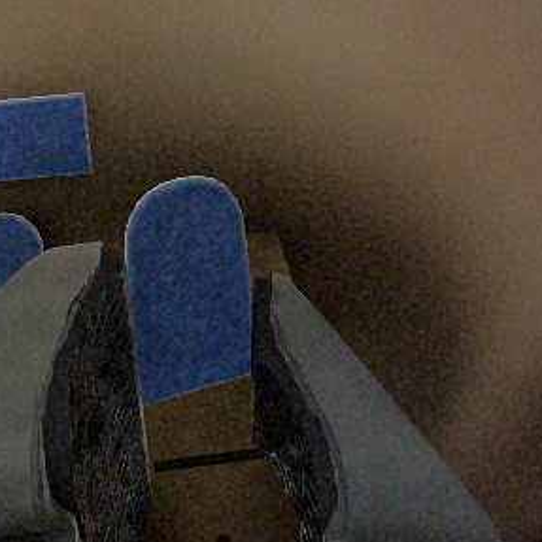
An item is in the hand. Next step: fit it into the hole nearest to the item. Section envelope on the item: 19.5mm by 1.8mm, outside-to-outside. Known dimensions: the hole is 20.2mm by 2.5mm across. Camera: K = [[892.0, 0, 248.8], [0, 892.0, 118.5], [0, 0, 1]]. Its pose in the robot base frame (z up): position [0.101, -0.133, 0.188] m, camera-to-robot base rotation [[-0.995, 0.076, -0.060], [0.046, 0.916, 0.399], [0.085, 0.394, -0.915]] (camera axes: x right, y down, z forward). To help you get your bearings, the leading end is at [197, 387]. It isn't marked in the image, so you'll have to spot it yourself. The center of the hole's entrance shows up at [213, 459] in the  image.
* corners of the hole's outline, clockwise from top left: [152, 461], [271, 446], [273, 456], [153, 473]
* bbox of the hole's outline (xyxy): [152, 446, 273, 473]
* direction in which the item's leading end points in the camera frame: [0.04, 0.92, 0.40]
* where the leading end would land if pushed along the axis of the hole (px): [204, 470]
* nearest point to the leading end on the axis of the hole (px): [206, 376]
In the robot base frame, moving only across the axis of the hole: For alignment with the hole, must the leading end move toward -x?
yes
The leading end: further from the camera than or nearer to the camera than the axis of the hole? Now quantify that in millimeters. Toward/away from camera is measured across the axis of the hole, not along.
nearer, 2.3 mm
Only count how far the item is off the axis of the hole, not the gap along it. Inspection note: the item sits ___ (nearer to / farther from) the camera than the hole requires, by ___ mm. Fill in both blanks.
Nearer to, 2.3 mm
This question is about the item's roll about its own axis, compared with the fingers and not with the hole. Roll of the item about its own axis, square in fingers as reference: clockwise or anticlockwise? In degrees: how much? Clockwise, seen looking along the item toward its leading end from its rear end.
anticlockwise, 16°
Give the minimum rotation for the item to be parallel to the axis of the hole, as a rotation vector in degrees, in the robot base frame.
[0, 0, 0]
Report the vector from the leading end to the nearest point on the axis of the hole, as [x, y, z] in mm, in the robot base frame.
[-1.5, 0.0, -2.3]
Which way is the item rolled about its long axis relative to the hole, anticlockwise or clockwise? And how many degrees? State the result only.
anticlockwise, 14°
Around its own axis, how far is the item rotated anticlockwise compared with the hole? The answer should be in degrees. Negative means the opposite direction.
14
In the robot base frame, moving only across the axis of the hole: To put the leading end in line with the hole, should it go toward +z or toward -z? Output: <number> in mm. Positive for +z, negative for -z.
-2.3
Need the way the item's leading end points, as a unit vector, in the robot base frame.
[0.01, 1.00, 0.00]
